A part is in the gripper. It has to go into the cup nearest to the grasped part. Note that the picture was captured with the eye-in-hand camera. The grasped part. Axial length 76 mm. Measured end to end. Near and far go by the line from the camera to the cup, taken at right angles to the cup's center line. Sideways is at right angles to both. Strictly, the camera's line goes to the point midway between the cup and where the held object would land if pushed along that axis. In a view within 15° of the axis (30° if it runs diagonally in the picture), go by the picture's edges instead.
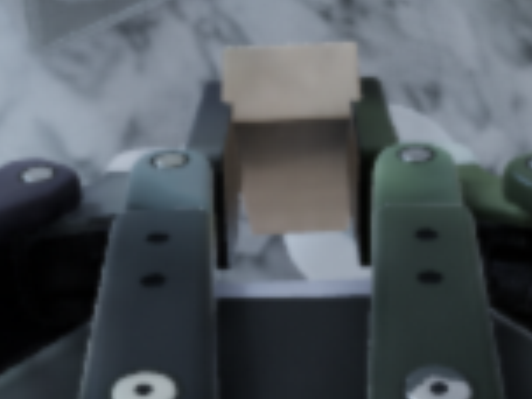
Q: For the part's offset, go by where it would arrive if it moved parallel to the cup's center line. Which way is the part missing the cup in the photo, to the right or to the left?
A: It's missing it to the left.

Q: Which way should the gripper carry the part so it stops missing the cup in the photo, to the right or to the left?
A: It should carry it to the right.

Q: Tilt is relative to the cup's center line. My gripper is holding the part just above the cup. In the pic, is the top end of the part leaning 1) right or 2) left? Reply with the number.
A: 2

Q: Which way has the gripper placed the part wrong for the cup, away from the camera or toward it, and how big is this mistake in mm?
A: Toward the camera, 25.0 mm.

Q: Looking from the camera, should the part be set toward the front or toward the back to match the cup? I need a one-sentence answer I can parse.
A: It should be set toward the back.

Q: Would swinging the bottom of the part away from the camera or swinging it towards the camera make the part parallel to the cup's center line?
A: Towards

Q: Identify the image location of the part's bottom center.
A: (298, 206)

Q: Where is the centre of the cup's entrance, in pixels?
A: (390, 176)

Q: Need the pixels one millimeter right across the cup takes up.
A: 3.6

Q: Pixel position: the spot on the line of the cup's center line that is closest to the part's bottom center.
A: (397, 167)

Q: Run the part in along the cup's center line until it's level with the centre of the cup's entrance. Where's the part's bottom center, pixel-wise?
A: (294, 215)
